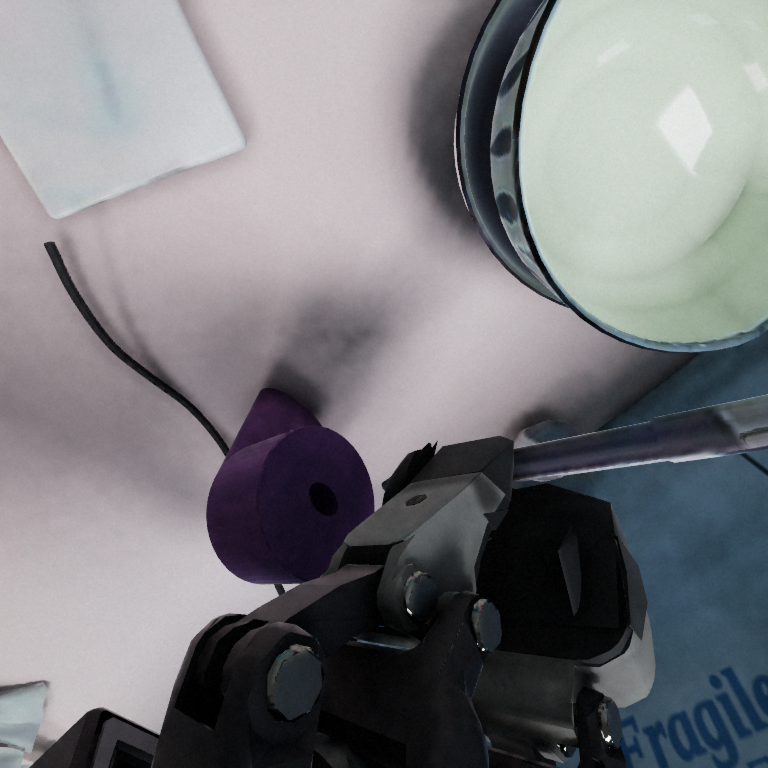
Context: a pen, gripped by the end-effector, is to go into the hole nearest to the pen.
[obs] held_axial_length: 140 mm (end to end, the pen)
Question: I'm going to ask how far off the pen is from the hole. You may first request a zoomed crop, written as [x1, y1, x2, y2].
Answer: [300, 420, 420, 540]
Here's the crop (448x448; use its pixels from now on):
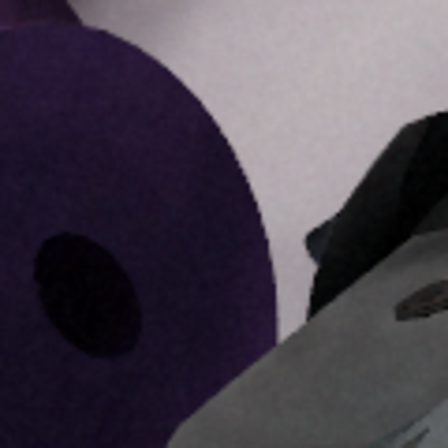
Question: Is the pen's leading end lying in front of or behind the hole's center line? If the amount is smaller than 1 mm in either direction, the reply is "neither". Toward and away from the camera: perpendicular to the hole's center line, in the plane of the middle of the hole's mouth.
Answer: Behind
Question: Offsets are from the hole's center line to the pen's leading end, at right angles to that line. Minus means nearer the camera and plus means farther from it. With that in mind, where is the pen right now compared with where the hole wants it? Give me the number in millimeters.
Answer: +9.2 mm
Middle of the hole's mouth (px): (89, 295)
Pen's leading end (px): (320, 251)
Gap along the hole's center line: 22.0 mm
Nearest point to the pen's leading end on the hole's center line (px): (254, 262)
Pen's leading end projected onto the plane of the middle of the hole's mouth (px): (157, 284)
